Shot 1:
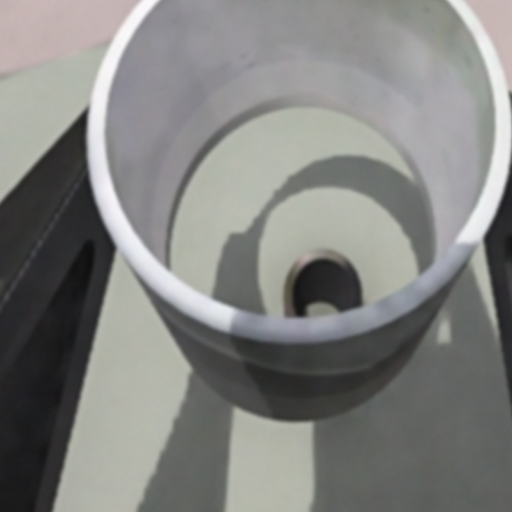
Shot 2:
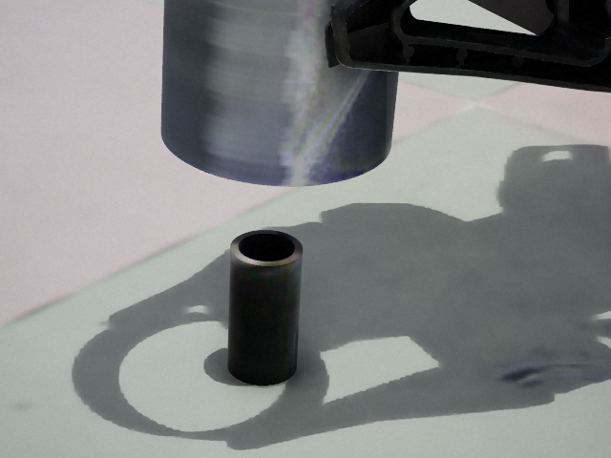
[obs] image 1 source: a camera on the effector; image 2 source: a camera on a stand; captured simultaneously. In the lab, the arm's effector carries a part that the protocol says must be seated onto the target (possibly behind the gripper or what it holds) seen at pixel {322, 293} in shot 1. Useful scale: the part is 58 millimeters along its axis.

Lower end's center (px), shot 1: [302, 233]
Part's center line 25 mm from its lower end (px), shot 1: [302, 182]
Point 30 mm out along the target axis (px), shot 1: [325, 246]
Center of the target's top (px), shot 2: [266, 246]
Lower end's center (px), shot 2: [276, 136]
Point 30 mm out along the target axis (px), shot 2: [271, 137]
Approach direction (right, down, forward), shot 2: [-0.05, 0.87, 0.48]
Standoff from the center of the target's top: 32.5 mm
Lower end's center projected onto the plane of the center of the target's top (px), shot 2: [271, 256]
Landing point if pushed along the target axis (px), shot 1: [302, 285]

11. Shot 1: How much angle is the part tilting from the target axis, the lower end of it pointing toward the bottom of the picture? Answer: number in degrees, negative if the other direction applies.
-1

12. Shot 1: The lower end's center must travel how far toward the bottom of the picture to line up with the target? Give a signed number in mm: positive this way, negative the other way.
+1.4
